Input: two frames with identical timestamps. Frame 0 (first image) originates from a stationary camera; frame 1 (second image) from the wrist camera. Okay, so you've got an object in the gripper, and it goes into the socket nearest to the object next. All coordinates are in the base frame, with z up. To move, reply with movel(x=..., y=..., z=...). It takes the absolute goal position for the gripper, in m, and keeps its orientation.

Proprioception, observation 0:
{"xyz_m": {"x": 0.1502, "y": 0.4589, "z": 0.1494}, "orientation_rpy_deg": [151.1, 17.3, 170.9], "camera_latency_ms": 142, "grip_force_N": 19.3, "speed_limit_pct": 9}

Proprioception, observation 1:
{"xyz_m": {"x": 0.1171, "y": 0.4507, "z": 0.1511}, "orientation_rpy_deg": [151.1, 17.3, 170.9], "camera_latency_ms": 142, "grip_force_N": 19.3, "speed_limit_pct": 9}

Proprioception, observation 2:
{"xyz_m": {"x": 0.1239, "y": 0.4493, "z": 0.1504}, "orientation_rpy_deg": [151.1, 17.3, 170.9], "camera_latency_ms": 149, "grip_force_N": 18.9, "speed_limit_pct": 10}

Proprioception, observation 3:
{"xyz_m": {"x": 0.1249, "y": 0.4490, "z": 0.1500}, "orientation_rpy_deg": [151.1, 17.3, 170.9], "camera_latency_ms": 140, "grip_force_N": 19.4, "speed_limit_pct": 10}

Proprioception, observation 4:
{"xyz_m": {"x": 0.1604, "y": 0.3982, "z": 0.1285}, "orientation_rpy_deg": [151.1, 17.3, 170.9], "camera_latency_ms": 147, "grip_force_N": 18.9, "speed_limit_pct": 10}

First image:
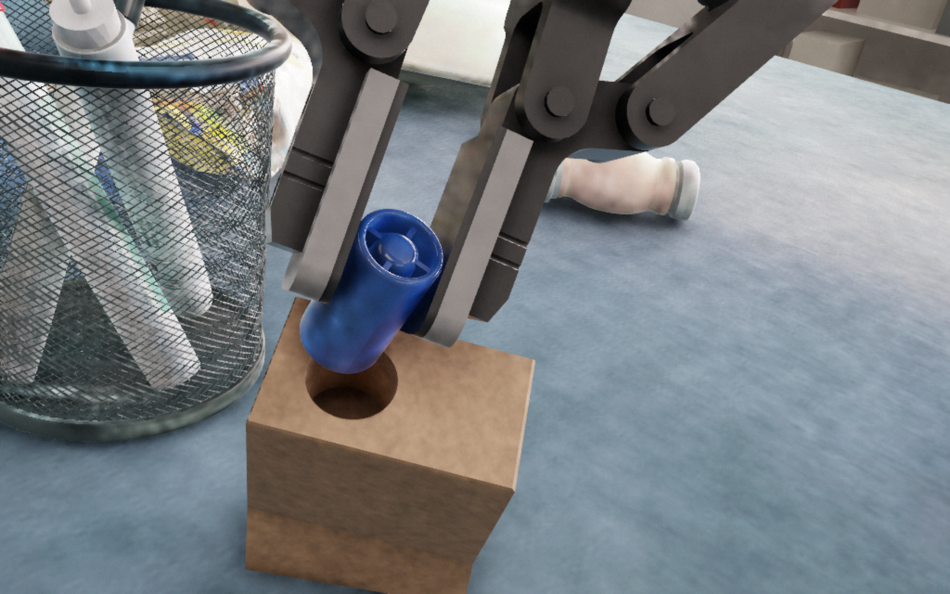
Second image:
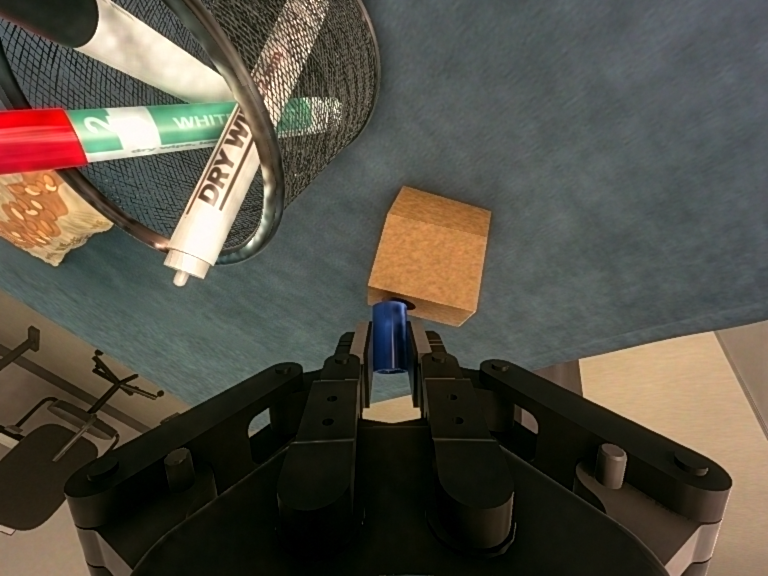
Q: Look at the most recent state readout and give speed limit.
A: 10%

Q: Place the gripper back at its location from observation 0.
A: movel(x=0.1502, y=0.4589, z=0.1494)
